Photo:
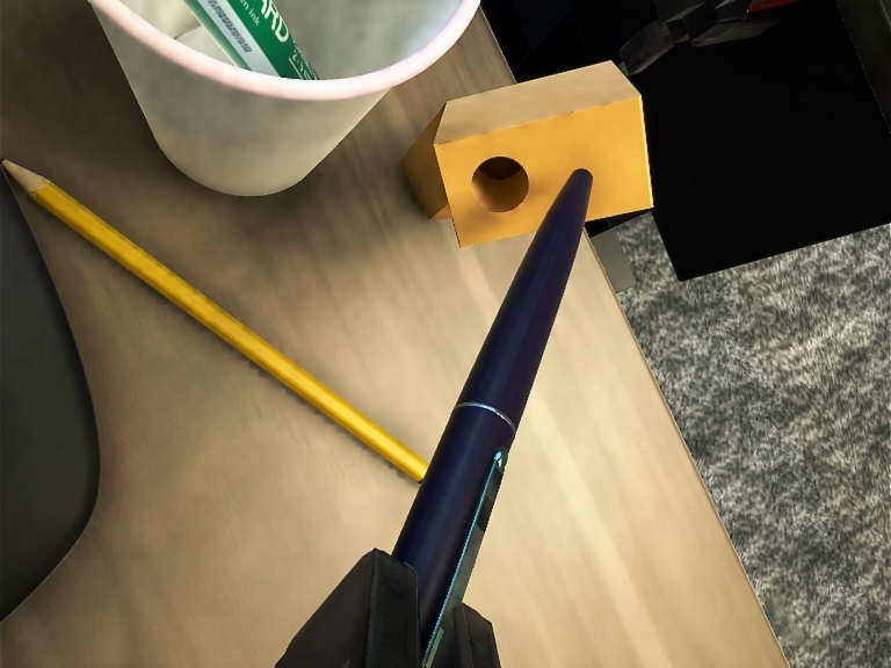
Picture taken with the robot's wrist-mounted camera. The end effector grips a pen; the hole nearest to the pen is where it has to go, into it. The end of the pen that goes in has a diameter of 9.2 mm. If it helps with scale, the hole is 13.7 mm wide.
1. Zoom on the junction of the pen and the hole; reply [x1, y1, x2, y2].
[410, 0, 780, 370]
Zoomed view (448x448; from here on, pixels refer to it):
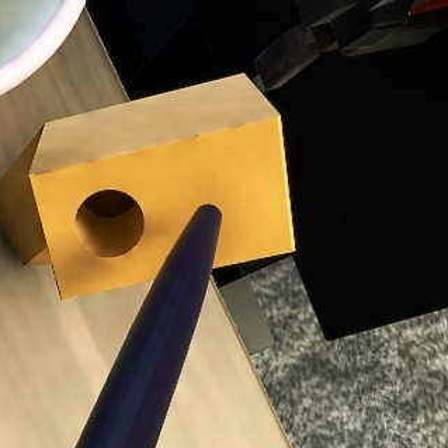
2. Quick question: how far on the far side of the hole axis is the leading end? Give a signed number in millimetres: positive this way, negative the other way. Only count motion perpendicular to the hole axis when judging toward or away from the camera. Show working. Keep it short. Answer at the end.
Leading end at [208, 216], hole at [109, 224]
Gap along the axis ≈ 7.4 mm
Pushed straight in, it lands at [204, 204]
Its miss has a component of 1.8 px towards the camera
Scale that way ≈ 4.99 px/mm
Offset = 1.8 / 4.99 = 0.4 mm
Answer: -0.4
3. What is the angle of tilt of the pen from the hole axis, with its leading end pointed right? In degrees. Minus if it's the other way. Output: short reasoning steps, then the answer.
Leading end at [208, 216]
50 mm back along its center line: [133, 404]
If it were straight, that would be at [246, 332]
The difference has a component of 122.6 px left
At about 7.26 px/mm, that's 122.6 / 7.26 = 16.9 mm
Its rear end leans asin(16.9 / 50) = 20° that way, so its leading end points right
Answer: 20
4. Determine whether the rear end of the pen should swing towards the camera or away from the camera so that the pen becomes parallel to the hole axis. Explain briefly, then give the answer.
Leading end at [208, 216]
50 mm back along its center line: [133, 404]
If it were straight, that would be at [246, 332]
The difference has a component of 67.3 px away from the camera
At about 6.29 px/mm, that's 67.3 / 6.29 = 10.7 mm
Its rear end leans asin(10.7 / 50) = 12° that way, so its leading end points towards the camera
Answer: Towards
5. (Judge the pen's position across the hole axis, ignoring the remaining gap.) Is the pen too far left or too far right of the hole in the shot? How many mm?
Right, 18.7 mm
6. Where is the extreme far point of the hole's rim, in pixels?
[115, 256]
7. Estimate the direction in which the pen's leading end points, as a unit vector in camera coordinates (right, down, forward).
[0.35, -0.70, 0.63]
